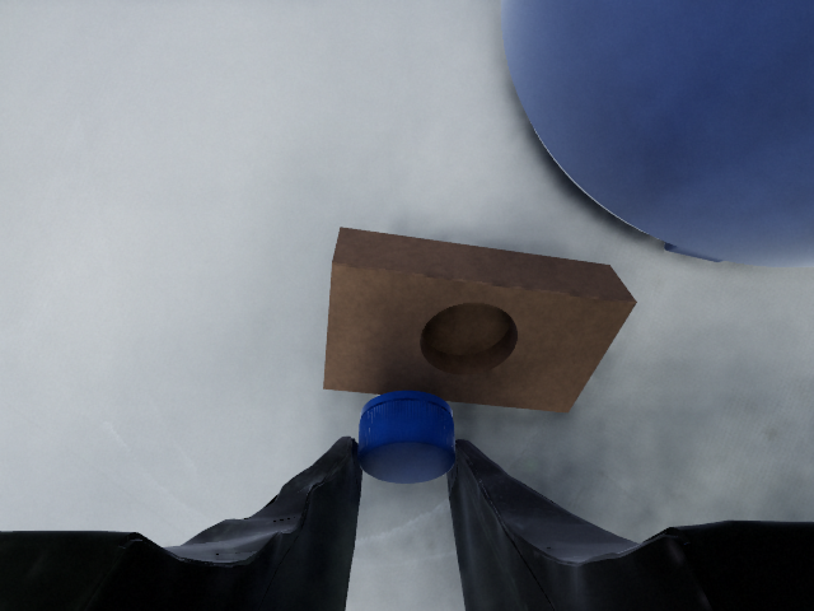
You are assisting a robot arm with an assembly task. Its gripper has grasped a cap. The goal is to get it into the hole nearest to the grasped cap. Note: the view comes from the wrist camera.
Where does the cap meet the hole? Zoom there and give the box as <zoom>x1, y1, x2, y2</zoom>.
<zoom>290, 140, 630, 480</zoom>
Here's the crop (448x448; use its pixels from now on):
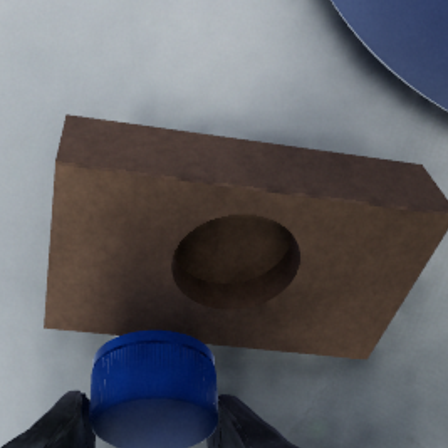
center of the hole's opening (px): (235, 265)
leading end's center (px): (153, 364)
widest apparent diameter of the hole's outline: 129 px
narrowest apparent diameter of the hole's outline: 94 px
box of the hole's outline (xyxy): [171, 214, 300, 309]
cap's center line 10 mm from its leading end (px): (154, 403)
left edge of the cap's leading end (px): (93, 369)
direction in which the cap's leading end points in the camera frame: [-0.01, -0.70, 0.71]
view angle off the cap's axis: 59.1°
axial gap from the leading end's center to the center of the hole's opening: 12.3 mm
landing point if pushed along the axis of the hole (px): (152, 325)
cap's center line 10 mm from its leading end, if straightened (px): (154, 401)
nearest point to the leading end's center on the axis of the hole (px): (243, 303)
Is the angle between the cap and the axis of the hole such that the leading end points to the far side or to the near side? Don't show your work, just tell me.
near side
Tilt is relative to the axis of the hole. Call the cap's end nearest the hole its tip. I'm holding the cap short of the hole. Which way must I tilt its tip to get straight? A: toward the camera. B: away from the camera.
B
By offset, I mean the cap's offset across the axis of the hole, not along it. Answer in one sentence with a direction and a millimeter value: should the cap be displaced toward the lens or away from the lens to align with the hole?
It should be displaced 18.5 mm toward the lens.
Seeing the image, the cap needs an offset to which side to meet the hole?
The right
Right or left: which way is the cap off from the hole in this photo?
It's off to the left.
